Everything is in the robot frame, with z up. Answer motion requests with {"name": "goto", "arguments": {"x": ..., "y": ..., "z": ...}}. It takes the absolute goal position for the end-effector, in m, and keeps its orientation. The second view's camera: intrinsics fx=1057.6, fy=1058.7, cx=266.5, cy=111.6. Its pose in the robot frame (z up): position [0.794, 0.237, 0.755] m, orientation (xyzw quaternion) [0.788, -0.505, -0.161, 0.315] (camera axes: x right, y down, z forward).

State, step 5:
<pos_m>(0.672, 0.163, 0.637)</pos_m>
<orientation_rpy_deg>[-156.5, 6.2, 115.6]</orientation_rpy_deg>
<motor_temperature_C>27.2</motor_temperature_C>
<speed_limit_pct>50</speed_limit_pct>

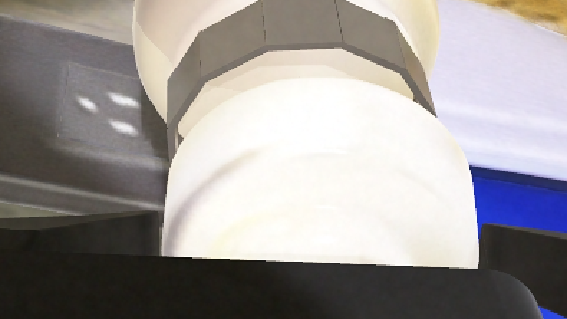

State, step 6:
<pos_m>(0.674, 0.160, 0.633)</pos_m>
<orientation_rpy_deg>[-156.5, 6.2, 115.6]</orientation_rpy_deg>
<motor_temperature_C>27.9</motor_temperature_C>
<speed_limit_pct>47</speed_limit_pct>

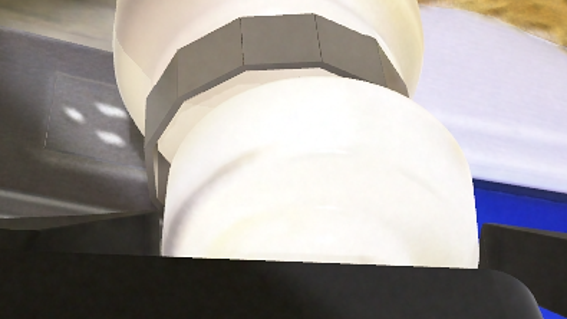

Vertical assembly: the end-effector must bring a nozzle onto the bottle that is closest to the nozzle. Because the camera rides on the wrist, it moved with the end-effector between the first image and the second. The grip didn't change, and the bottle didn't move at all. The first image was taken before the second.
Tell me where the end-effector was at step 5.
(0.672, 0.163, 0.637)
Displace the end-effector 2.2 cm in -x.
{"name": "goto", "arguments": {"x": 0.652, "y": 0.160, "z": 0.633}}
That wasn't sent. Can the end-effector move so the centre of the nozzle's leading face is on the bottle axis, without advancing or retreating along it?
{"name": "goto", "arguments": {"x": 0.671, "y": 0.165, "z": 0.633}}
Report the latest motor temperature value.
27.9 C
